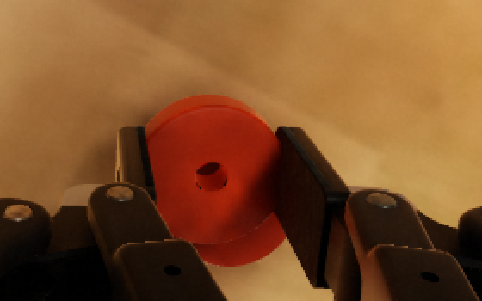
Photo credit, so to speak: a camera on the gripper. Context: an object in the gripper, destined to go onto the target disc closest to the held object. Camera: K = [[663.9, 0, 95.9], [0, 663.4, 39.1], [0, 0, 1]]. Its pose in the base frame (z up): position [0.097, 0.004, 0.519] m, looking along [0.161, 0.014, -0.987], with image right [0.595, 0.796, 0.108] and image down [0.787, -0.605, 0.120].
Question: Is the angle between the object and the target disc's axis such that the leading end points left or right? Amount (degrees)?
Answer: Right, 6 degrees
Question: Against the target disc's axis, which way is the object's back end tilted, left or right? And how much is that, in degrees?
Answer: Left, 6 degrees
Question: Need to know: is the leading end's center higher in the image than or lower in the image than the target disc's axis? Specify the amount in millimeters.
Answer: Higher, 13.4 mm
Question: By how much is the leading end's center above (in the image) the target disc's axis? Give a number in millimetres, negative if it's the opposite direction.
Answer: 13.4
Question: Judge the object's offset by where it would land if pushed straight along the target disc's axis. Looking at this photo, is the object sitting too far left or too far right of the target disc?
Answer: It's sitting too far left.
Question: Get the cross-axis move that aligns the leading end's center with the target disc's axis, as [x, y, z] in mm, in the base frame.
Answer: [16.7, 0.0, 0.0]
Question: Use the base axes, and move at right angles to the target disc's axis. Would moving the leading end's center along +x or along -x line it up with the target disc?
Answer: +x
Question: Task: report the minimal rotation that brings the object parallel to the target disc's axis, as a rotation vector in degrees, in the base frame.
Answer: [-9, -2, 0]
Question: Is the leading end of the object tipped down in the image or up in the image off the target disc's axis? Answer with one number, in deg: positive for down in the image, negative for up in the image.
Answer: -7
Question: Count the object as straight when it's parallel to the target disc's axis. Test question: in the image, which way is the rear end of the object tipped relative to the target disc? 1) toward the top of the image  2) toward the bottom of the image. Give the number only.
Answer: 2
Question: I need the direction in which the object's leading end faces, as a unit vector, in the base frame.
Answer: [-0.03, 0.16, -0.99]
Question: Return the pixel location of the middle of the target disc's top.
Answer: (235, 202)
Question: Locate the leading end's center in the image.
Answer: (205, 161)
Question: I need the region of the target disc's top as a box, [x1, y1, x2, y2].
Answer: [168, 135, 300, 268]
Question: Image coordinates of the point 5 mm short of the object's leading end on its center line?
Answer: (208, 170)
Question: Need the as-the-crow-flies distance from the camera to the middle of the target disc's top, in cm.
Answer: 18.8 cm
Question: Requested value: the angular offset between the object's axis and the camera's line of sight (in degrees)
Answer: 26 degrees
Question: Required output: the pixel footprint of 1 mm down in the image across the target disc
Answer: 3.6
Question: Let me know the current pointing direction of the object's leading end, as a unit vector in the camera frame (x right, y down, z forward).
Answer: [0.00, -0.24, 0.97]
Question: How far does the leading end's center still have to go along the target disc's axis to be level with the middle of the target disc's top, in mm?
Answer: 5.4 mm
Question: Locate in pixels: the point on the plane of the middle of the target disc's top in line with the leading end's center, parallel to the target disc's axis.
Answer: (199, 155)
